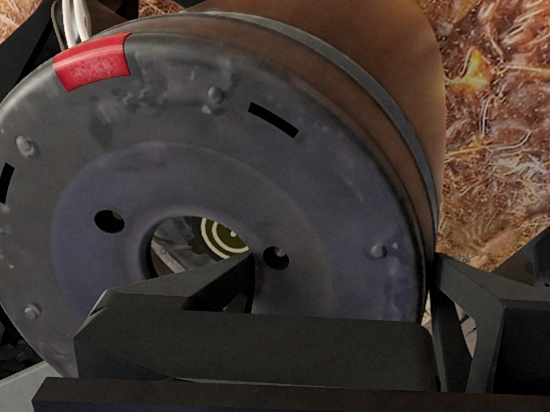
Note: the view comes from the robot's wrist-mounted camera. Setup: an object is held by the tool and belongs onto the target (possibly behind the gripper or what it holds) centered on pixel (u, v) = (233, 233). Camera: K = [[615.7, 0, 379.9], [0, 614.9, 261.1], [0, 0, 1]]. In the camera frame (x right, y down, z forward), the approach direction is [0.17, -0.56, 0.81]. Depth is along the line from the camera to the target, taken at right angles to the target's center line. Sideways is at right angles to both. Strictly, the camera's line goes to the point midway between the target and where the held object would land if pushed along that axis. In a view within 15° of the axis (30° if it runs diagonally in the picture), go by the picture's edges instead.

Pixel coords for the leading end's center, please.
[223, 239]
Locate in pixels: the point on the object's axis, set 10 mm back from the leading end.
[213, 252]
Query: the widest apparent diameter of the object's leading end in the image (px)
443
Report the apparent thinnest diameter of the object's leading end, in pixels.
361
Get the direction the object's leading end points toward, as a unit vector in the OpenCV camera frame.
[0.12, -0.49, 0.86]
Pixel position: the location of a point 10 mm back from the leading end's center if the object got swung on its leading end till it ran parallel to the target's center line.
[212, 254]
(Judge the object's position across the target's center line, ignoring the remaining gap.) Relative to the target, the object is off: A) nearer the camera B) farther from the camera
A
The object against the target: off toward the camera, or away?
toward the camera
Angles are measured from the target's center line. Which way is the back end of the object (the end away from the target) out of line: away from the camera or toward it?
Toward it
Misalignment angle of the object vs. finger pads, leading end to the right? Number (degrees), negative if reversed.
+9
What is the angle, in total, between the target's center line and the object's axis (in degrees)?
6
